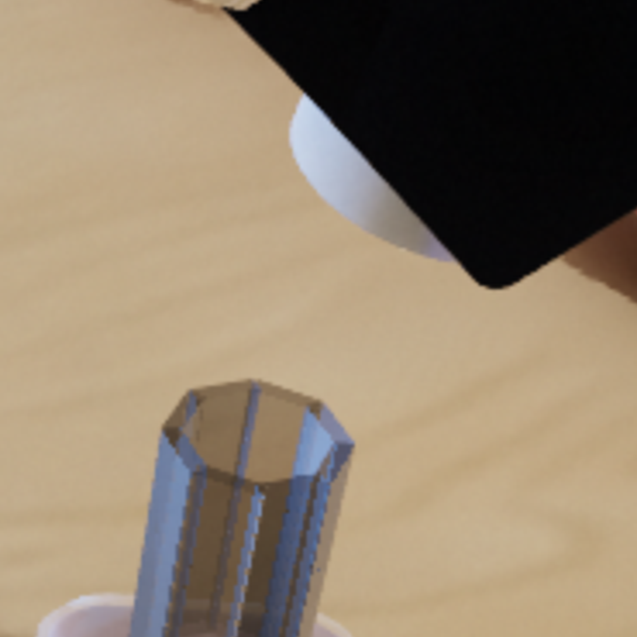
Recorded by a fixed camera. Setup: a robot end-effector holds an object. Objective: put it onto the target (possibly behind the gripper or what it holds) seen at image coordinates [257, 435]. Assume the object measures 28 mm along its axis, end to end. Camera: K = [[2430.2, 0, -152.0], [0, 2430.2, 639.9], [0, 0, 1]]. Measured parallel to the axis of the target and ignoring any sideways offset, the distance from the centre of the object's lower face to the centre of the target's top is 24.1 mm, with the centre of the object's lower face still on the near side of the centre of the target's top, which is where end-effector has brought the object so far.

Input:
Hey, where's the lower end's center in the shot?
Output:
(423, 174)

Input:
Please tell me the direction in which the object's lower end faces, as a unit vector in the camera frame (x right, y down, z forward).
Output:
[-0.23, 0.66, 0.72]

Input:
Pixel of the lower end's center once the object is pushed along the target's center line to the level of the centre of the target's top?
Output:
(357, 475)

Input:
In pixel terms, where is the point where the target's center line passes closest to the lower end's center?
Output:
(311, 136)

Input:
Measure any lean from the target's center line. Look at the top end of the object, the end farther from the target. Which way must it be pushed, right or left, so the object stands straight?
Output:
Left

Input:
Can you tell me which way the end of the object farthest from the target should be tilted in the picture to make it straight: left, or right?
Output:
Left

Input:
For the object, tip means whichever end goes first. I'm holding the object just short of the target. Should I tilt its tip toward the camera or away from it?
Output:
Toward the camera.

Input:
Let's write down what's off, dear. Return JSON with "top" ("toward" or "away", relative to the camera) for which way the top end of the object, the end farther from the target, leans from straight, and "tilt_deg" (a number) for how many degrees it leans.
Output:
{"top": "toward", "tilt_deg": 2}

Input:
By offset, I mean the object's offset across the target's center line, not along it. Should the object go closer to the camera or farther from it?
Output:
Farther

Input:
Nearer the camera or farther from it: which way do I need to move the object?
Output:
Farther from it.
